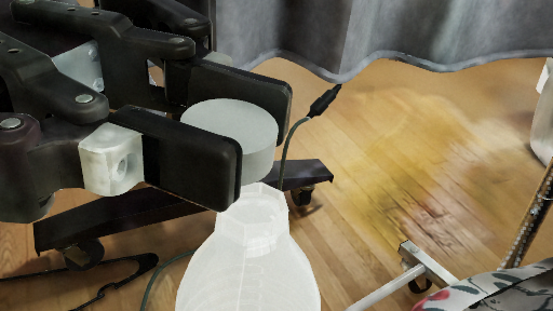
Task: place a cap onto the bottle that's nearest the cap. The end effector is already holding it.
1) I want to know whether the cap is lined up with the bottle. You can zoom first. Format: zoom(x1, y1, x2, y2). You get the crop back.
zoom(120, 60, 320, 260)
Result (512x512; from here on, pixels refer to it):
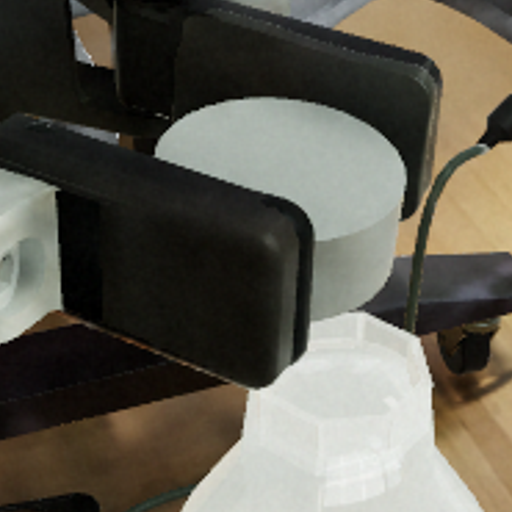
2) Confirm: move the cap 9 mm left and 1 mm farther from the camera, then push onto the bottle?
Not yet. That move goes the wrong way. Tilt the cap's top 4° left and 3° farther from the camera, pivoting on its bottom. Move the cap 9 mm right and 1 mm farther from the camera. Then push it straight on.
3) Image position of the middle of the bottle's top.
(342, 366)
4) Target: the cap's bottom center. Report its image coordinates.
(274, 244)
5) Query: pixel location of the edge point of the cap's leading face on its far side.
(279, 176)
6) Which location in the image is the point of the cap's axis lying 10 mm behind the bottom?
(280, 178)
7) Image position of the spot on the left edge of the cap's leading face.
(153, 234)
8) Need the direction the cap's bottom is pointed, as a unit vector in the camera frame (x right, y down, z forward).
[-0.13, 0.78, 0.61]
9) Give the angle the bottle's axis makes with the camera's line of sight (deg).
50°
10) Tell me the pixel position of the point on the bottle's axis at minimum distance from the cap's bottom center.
(347, 241)
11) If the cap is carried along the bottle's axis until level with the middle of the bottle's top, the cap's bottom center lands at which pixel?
(274, 370)
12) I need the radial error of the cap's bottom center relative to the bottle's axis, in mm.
9 mm
